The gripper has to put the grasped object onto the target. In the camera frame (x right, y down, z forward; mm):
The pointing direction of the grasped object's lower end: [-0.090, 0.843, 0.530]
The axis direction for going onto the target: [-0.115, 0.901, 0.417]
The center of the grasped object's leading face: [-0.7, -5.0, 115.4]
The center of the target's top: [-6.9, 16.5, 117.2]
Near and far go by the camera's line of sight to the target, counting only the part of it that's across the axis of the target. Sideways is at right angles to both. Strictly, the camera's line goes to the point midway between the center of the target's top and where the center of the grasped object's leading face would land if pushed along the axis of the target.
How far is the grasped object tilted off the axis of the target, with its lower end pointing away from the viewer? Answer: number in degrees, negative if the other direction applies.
7
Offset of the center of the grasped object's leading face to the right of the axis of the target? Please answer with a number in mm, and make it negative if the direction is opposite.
3.6
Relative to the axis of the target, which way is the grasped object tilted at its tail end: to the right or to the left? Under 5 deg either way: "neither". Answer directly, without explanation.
neither
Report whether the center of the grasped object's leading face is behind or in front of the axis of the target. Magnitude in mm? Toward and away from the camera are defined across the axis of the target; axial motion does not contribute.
7.5 mm behind
